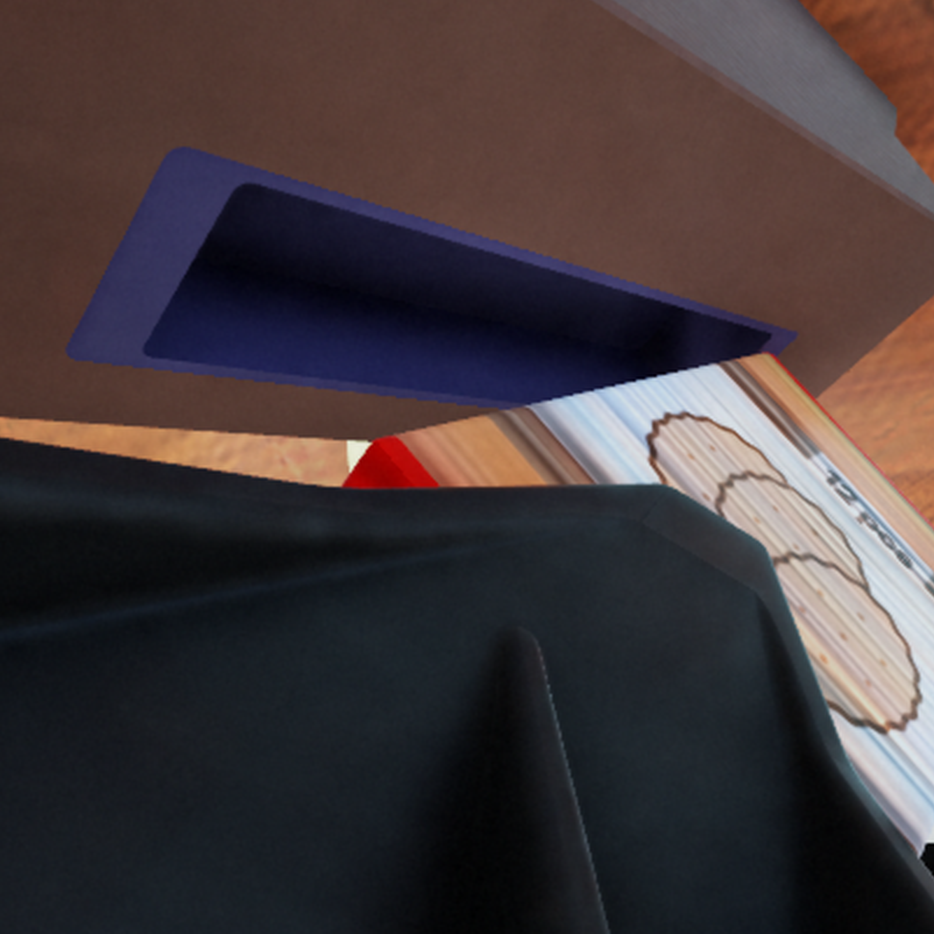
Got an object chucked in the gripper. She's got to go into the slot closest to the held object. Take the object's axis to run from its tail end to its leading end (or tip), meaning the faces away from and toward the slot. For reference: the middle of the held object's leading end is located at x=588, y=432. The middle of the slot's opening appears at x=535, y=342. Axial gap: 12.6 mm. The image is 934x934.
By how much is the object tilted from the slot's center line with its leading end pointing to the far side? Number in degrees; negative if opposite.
-11
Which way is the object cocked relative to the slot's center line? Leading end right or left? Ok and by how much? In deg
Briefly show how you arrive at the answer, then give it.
Leading end at x=588, y=432
30 mm back along its center line: x=781, y=651
If it were straight, that would be at x=731, y=682
The difference has a component of 60.8 px right
At about 10.31 px/mm, that's 60.8 / 10.31 = 5.9 mm
Its tail end leans asin(5.9 / 30) = 11° that way, so its leading end points left
Answer: left, 11°
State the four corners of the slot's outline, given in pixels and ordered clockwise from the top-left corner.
x=239, y=179, x=775, y=334, x=681, y=423, x=138, y=355
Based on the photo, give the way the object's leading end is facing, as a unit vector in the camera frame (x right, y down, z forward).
[-0.65, -0.74, 0.15]
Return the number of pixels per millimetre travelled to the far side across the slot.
5.0
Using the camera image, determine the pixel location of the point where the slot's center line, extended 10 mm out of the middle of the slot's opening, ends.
x=576, y=413
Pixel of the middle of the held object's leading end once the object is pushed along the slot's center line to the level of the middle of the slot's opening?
x=536, y=341
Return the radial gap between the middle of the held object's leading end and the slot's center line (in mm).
0.2 mm
